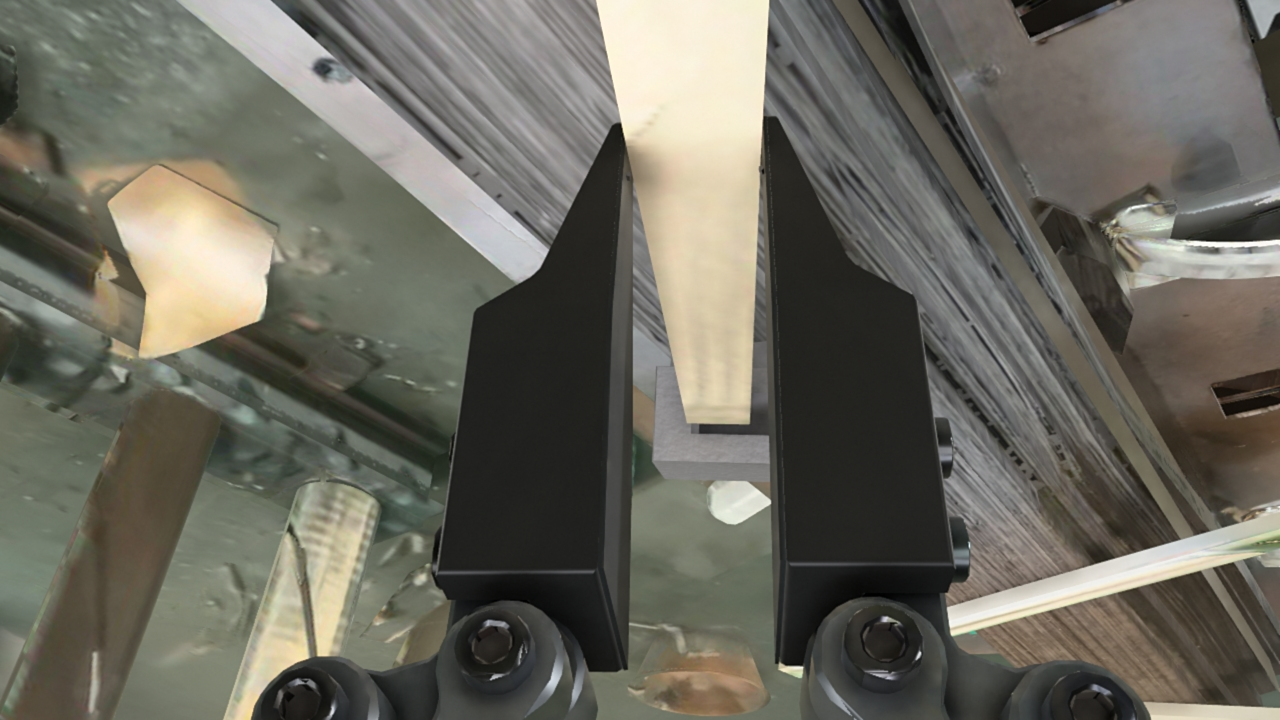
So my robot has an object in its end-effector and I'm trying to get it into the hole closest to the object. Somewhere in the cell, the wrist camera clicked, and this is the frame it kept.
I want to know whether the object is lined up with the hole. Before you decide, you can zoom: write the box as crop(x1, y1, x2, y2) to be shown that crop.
crop(650, 320, 840, 510)
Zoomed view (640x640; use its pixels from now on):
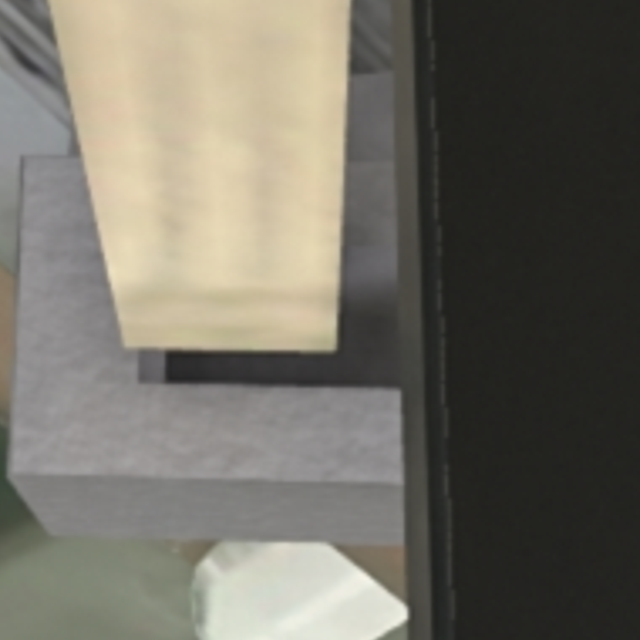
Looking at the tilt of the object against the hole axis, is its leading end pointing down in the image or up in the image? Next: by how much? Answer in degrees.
Down, 3°
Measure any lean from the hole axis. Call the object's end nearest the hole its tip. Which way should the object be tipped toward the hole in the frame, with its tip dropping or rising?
rising
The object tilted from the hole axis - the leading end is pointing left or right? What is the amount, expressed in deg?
Left, 1°
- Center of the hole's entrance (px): (273, 315)
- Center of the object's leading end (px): (232, 307)
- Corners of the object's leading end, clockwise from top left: (126, 263), (339, 265), (339, 351), (124, 348)
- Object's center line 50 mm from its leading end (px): (220, 104)
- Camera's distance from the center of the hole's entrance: 25.1 cm
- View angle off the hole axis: 10°
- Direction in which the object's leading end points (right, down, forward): [0.08, 0.27, 0.96]
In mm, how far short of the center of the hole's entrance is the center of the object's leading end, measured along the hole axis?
Can't tell exactly when looking along the axis: about 0 to 10 mm. A side view would settle it.
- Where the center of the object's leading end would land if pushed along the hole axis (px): (233, 314)
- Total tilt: 3°
